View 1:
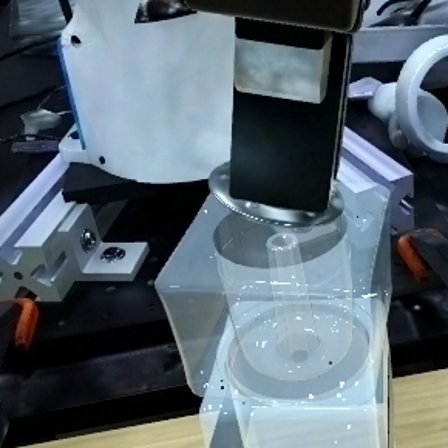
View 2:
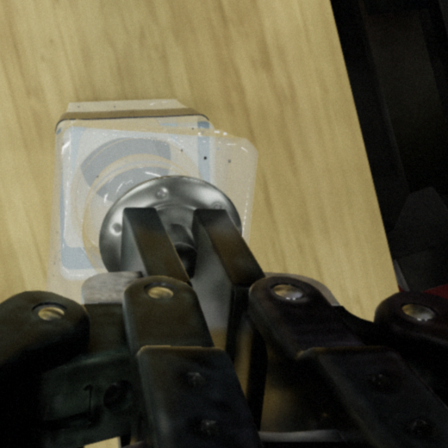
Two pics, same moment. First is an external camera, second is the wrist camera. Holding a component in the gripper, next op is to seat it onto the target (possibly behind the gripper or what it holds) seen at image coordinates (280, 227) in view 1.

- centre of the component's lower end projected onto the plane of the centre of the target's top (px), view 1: (281, 218)

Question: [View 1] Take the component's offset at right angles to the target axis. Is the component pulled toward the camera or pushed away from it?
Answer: pushed

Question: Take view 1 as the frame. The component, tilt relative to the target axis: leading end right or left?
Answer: left

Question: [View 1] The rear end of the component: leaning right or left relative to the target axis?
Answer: right
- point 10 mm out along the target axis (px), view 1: (274, 190)
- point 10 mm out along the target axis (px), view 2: (152, 243)
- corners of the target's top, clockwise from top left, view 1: (215, 179), (390, 179), (366, 293), (148, 285)
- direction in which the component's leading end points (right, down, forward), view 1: [-0.23, 0.84, 0.49]
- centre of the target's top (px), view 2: (149, 233)
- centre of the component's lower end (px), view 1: (277, 192)
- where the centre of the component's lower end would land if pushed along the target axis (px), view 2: (167, 231)
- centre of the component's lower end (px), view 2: (170, 238)

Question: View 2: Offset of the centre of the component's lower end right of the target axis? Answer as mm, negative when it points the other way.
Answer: 4.1

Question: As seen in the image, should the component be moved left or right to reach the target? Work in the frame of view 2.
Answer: Left
